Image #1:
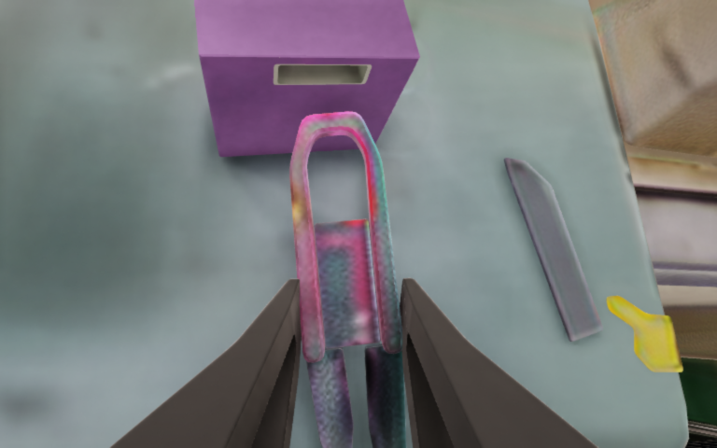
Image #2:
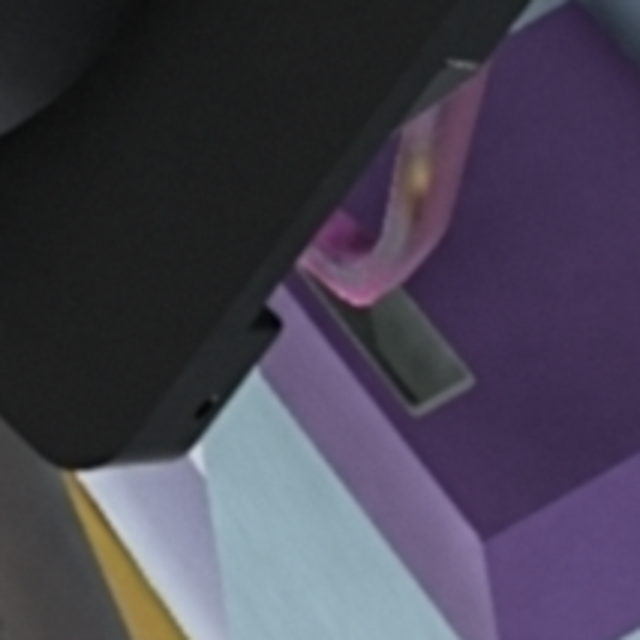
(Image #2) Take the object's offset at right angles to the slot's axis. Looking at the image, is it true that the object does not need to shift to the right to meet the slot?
No
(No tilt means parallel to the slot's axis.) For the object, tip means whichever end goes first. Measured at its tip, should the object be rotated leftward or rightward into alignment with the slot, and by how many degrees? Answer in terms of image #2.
Rightward, 15.9°
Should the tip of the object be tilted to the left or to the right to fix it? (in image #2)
The tip should be tilted to the right.
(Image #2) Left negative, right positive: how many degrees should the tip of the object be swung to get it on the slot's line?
15.9°
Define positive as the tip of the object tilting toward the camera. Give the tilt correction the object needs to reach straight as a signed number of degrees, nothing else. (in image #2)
-5.2
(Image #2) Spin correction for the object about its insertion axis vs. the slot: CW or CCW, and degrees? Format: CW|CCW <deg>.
CW 13.4
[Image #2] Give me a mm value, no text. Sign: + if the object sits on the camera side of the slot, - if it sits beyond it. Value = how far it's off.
3
